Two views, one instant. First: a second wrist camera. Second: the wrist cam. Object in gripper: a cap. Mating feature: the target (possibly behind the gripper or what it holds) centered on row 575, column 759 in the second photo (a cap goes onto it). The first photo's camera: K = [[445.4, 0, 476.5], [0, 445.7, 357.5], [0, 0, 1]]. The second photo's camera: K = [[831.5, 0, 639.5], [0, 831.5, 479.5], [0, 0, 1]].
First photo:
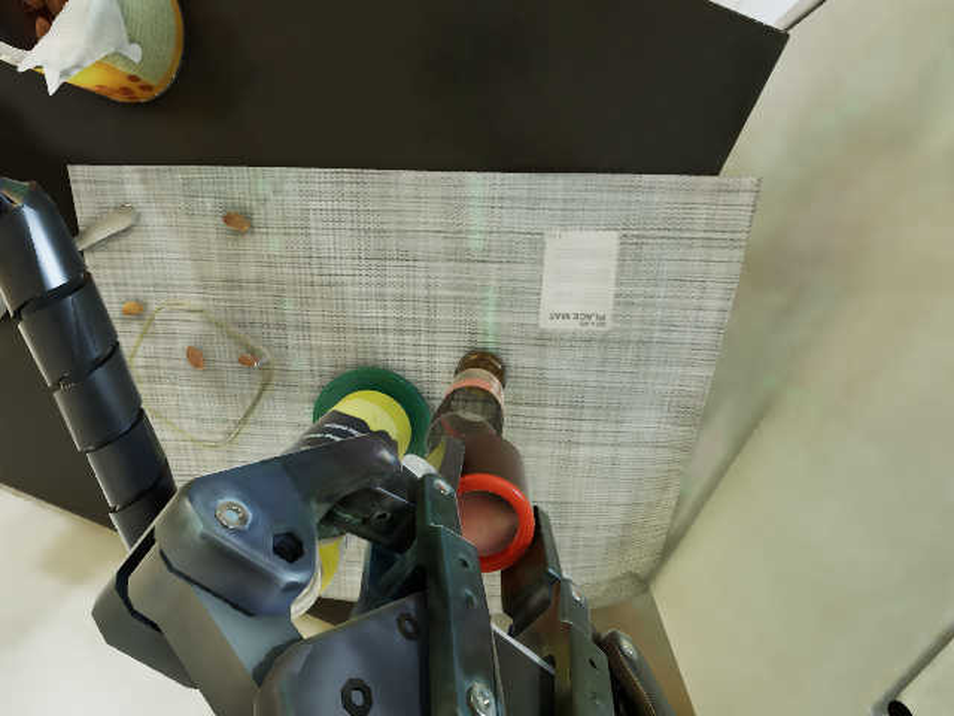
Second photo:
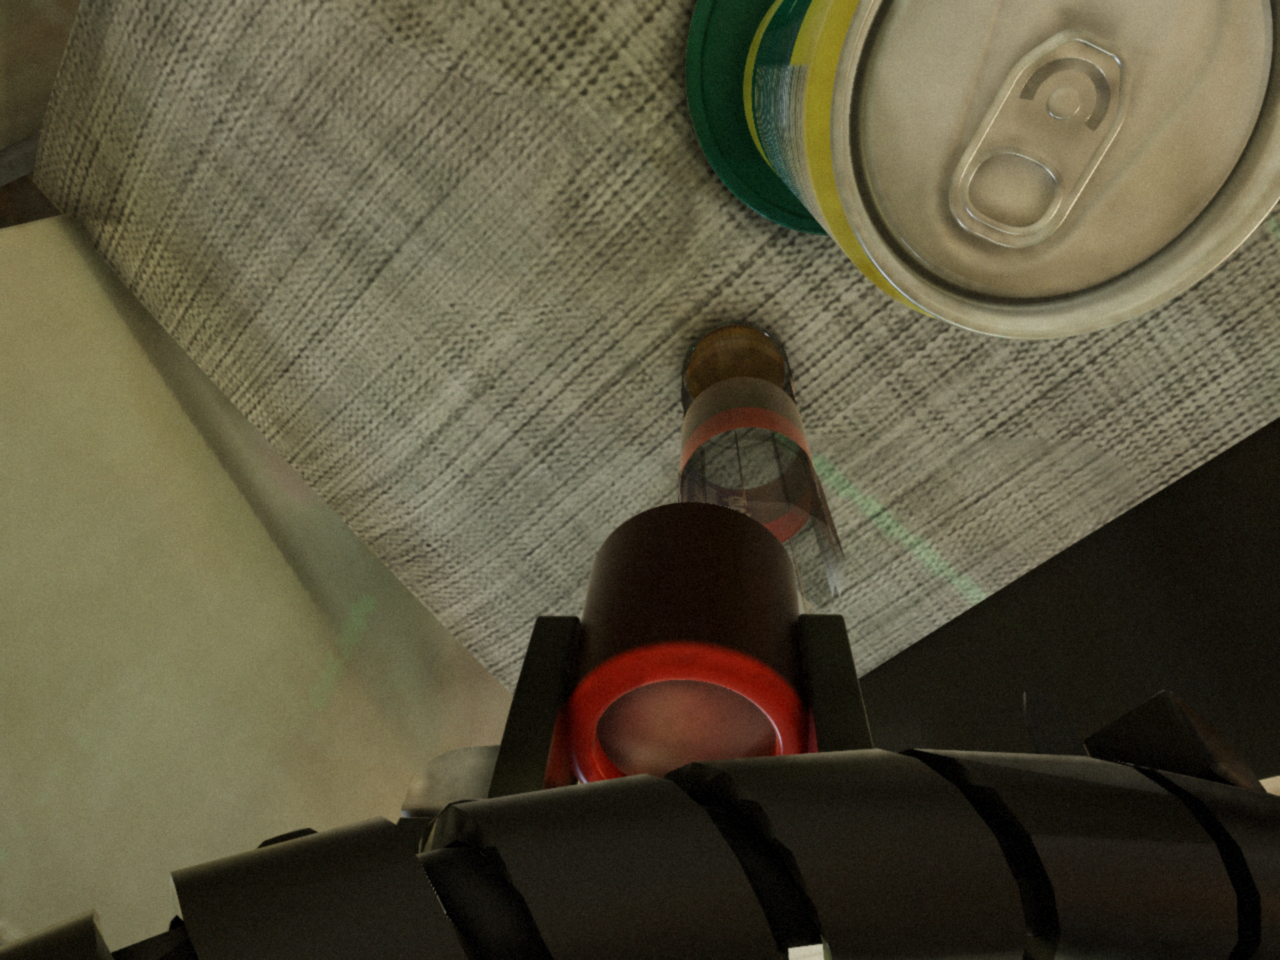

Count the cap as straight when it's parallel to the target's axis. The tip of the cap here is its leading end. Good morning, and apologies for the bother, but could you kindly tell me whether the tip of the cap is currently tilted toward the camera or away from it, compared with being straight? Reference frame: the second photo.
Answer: Toward

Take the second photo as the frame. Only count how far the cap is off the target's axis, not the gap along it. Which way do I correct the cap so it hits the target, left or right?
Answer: right

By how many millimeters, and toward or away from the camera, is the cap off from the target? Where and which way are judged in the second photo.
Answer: 2.0 mm toward the camera.

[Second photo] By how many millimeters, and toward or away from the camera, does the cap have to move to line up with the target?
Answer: 2.0 mm away from the camera.
